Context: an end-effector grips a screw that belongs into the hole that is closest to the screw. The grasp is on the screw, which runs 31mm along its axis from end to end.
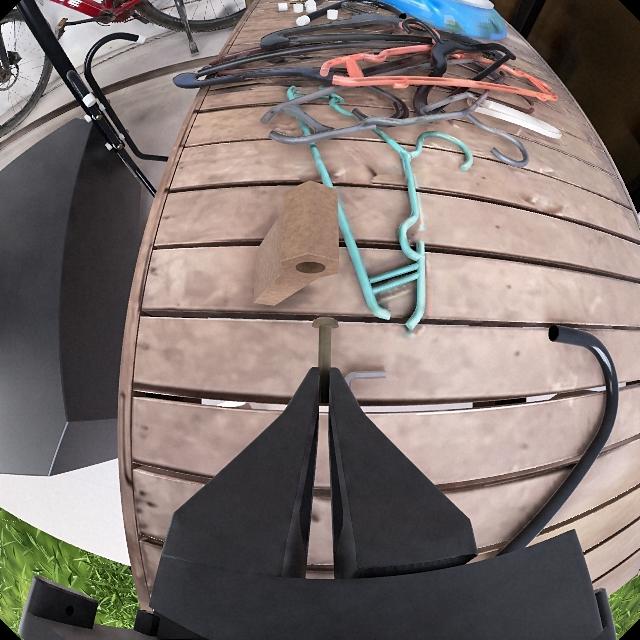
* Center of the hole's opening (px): x=310, y=267
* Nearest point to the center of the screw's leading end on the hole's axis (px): x=309, y=320
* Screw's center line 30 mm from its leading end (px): x=323, y=399
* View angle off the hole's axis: 67°
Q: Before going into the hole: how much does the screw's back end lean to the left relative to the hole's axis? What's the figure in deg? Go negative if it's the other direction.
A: 1
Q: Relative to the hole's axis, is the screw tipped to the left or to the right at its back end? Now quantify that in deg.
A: Left, 1°
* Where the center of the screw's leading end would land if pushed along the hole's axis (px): x=325, y=264
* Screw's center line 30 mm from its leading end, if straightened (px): x=324, y=400
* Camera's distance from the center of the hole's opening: 12.2 cm
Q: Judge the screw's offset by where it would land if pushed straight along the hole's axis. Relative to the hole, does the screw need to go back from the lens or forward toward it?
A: Back from the lens, 3.2 mm.
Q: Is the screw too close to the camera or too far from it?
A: Too close
